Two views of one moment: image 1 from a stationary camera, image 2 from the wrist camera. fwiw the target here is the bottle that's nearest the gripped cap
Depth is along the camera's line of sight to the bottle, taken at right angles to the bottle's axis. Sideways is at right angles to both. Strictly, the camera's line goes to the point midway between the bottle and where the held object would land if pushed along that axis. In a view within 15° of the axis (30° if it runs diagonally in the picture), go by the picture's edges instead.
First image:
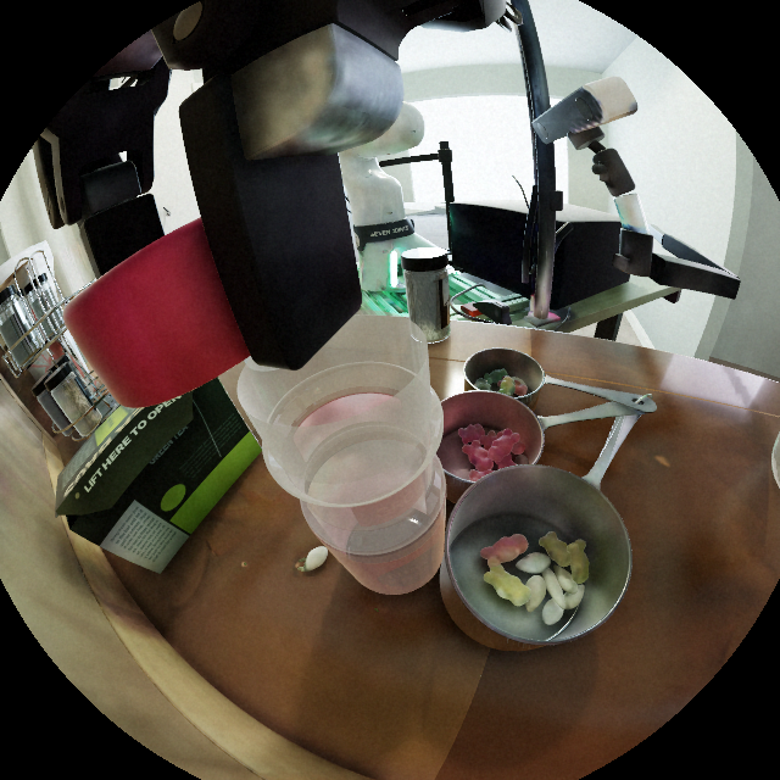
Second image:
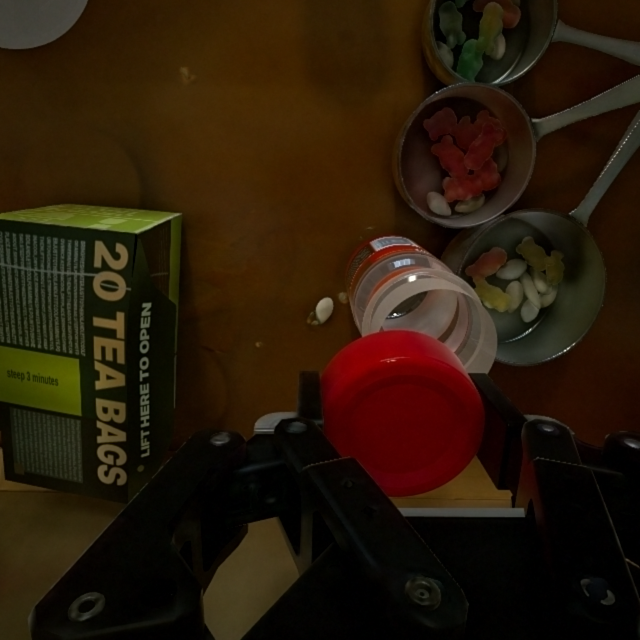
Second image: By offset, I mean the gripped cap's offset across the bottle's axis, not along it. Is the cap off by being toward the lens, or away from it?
Away from the lens, 3 mm.

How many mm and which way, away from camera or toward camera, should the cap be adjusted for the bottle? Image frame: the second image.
3 mm toward the camera.

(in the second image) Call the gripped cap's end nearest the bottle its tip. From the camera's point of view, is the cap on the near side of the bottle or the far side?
The far side.

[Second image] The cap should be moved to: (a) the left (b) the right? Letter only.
b

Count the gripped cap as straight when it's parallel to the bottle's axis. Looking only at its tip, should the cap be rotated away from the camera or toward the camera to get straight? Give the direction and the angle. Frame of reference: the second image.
Away from the camera, 4°

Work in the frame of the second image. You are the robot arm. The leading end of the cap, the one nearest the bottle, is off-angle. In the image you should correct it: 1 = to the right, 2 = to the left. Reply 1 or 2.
2

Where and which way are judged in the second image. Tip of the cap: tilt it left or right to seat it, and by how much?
Left by 2°

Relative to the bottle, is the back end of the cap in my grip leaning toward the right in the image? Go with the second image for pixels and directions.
No
